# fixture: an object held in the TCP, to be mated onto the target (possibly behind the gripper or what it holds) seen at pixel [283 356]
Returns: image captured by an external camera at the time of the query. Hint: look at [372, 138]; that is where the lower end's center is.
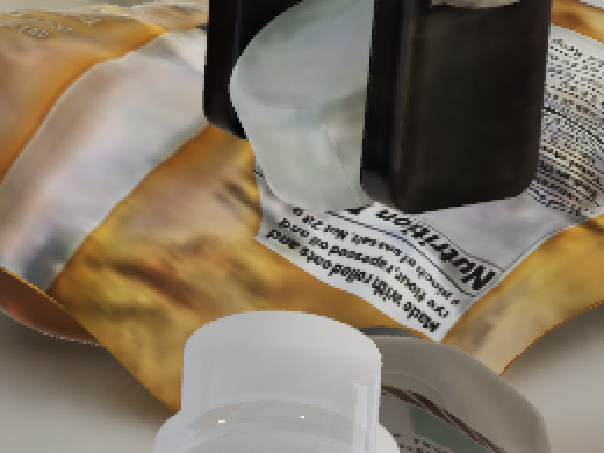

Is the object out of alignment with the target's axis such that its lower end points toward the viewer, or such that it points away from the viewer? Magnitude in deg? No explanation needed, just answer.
10° away
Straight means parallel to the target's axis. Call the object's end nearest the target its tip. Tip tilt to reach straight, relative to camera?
10° toward the camera.
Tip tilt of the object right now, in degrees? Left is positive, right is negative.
-23°
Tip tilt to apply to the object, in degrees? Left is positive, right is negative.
+23°
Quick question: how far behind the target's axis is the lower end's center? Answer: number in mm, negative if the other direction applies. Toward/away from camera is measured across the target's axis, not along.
1.9
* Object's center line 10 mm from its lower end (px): [343, 72]
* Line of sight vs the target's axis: 62°
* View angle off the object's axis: 58°
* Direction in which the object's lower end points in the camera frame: [0.38, 0.77, 0.51]
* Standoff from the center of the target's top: 29.2 mm
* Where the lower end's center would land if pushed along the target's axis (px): [357, 354]
